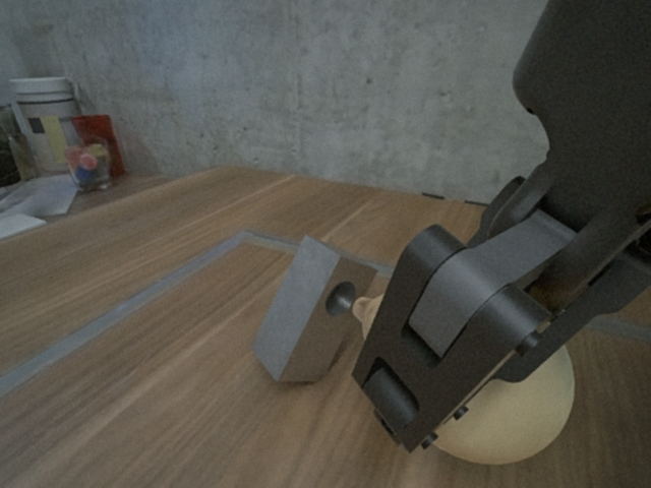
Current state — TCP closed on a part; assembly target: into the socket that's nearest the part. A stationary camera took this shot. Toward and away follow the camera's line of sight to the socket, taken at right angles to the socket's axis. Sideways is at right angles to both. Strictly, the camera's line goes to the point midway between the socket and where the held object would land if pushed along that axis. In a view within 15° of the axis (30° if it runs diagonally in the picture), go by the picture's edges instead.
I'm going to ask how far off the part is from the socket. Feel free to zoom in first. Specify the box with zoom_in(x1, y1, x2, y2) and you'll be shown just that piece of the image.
zoom_in(290, 240, 400, 350)
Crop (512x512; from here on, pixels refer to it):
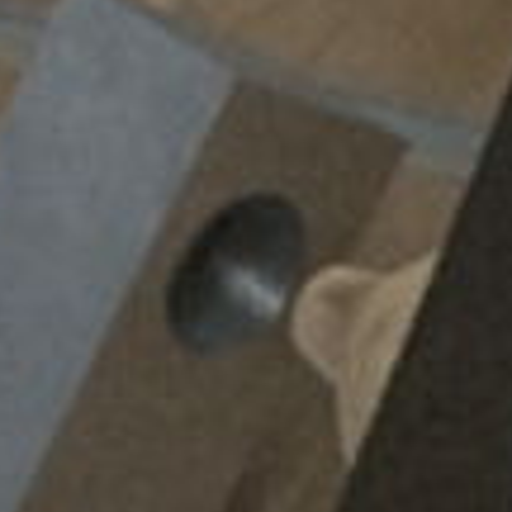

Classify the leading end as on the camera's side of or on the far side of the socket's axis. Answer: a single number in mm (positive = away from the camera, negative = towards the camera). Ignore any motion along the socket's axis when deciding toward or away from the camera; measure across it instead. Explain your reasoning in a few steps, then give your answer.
Leading end at (323, 309), socket at (237, 274)
Gap along the axis ≈ 12.2 mm
Pushed straight in, it lands at (261, 263)
Its miss has a component of 12.0 px away from the camera
Scale that way ≈ 4.81 px/mm
Offset = 12.0 / 4.81 = 2.5 mm
Answer: 2.5

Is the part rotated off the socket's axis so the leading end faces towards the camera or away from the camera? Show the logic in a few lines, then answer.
If it were straight, the part would be seen about 55° from end-on
It's seen about 48° from end-on
Its tail end leans 55 - 48 = 7° towards the camera, so its leading end points away from the camera
Answer: away

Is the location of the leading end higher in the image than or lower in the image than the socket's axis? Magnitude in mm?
higher, 3.0 mm

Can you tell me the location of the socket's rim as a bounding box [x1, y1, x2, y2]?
[165, 193, 306, 354]

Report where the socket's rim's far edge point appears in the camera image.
(282, 306)

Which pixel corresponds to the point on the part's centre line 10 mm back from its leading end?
(378, 338)

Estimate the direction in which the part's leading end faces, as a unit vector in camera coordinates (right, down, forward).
[-0.59, -0.22, 0.78]

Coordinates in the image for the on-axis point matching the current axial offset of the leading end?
(300, 321)

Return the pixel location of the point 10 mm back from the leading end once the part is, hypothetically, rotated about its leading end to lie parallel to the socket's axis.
(378, 349)

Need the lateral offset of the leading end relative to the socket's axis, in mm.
3.9 mm
